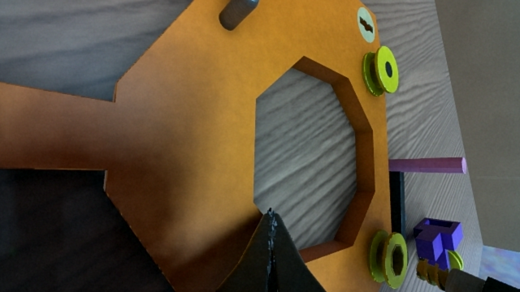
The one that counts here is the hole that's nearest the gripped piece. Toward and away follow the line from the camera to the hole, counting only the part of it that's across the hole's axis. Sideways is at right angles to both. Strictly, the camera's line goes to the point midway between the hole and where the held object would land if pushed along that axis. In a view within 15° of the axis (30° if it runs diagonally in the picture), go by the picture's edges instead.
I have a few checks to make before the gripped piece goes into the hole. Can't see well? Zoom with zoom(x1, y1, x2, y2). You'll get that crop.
zoom(360, 152, 500, 292)
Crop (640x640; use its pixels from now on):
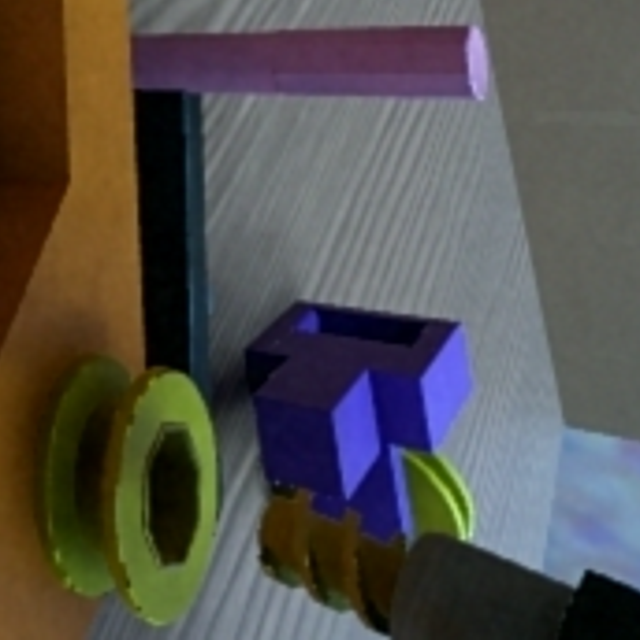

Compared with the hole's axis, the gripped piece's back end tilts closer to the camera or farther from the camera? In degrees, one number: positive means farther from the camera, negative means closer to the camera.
-1.0

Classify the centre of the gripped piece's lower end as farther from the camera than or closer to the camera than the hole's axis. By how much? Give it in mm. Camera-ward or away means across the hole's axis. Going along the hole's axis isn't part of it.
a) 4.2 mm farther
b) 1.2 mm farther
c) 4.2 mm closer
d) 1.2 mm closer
c

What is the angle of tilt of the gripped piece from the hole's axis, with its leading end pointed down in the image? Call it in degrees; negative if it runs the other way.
-10.1

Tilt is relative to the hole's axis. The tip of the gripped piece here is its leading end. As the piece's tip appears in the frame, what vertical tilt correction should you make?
Tip tilted down

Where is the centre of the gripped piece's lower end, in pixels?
[270, 525]

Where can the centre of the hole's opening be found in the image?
[174, 495]

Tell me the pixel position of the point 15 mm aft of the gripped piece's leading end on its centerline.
[418, 595]

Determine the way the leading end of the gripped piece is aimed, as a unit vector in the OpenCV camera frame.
[-0.54, -0.08, 0.84]

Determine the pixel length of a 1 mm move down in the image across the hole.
7.5

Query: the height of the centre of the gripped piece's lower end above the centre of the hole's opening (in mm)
12.7

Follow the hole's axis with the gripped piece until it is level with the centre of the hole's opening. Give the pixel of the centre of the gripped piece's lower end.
[162, 492]
